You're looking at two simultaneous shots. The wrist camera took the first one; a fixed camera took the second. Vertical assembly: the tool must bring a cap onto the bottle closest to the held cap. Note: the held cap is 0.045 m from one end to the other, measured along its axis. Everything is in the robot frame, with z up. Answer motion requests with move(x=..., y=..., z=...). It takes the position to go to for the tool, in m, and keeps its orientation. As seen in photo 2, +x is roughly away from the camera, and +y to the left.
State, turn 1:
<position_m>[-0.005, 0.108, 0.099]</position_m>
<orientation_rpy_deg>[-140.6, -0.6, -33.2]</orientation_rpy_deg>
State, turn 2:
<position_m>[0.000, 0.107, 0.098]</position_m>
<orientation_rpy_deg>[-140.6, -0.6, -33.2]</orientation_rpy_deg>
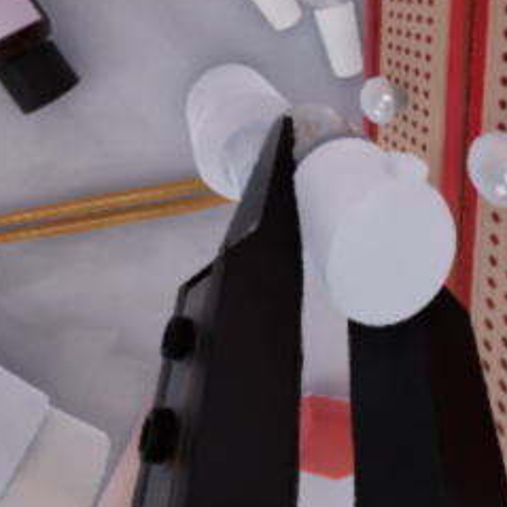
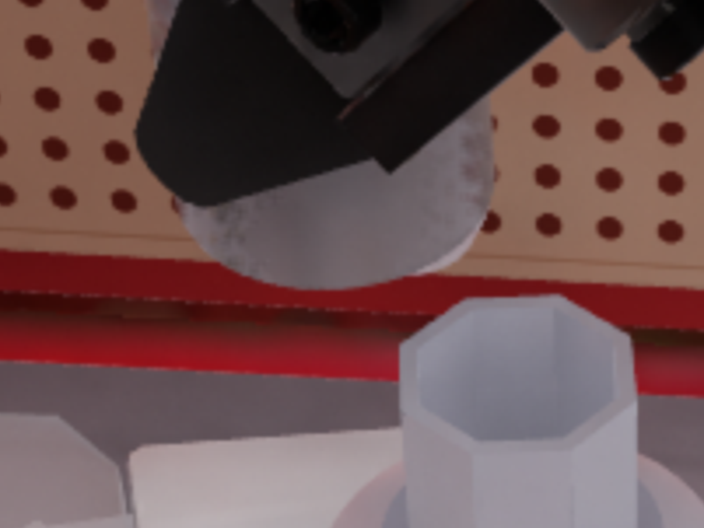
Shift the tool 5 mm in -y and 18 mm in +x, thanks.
move(x=0.018, y=0.102, z=0.098)
